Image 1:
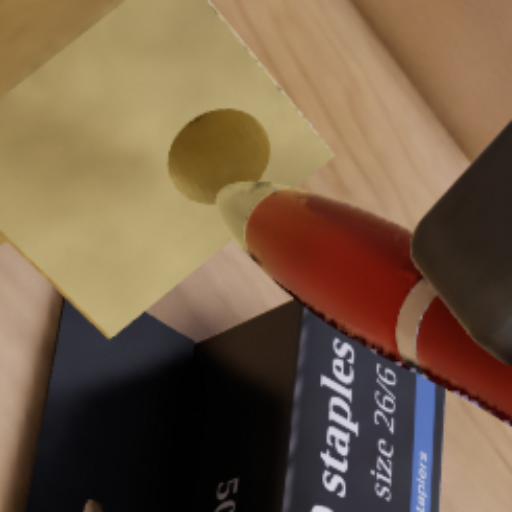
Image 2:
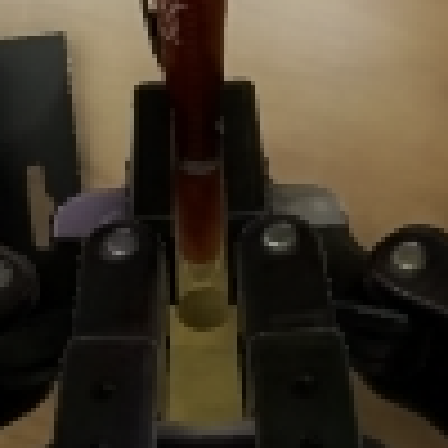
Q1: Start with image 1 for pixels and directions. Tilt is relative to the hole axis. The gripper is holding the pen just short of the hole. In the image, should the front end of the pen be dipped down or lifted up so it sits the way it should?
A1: up
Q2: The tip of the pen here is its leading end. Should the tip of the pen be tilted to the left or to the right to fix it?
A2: The tip should be tilted to the right.
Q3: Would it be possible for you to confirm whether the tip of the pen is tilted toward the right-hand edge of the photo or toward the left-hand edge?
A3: It is tilted toward the left-hand edge.
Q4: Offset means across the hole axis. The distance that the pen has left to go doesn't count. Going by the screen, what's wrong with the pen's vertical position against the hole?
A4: It's low
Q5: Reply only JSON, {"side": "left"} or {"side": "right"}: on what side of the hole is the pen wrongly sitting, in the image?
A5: {"side": "left"}
